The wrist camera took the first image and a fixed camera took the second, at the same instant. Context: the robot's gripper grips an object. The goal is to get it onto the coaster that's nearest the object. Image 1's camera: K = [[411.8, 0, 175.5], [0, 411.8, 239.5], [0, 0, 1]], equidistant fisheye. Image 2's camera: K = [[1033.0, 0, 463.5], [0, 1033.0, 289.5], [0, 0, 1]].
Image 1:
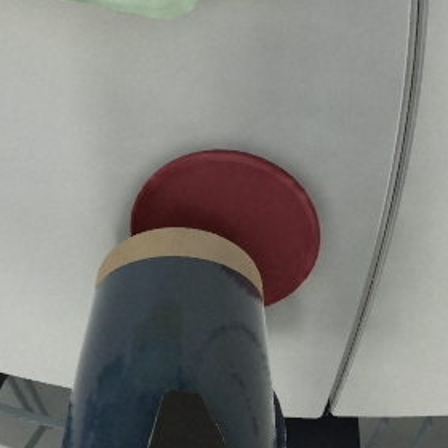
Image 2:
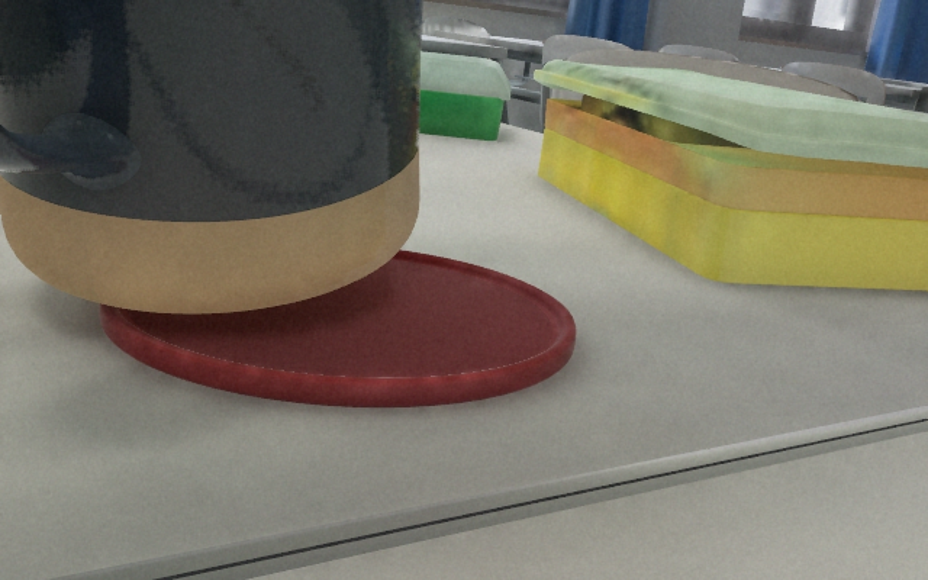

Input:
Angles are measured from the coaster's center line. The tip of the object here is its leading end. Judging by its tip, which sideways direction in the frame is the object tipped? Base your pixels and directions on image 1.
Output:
Left
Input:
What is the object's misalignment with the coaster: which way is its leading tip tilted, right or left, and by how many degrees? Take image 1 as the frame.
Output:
Left, 10 degrees
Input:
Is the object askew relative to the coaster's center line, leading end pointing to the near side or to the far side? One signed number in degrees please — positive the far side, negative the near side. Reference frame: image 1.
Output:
-7
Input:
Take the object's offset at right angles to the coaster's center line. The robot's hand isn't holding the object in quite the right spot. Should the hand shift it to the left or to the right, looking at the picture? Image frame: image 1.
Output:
It should shift it to the right.
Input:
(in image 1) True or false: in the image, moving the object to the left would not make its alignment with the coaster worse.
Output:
False
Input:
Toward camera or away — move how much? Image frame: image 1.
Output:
22 mm toward the camera.
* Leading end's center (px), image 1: [179, 282]
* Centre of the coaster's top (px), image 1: [223, 243]
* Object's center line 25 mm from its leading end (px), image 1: [176, 326]
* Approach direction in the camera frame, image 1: [0.20, -0.57, 0.80]
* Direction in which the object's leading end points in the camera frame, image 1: [0.05, -0.69, 0.72]
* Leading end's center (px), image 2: [221, 229]
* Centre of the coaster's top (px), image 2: [345, 296]
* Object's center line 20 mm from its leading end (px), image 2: [214, 132]
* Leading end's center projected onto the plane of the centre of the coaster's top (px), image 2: [219, 274]
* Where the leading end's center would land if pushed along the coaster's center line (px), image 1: [183, 270]
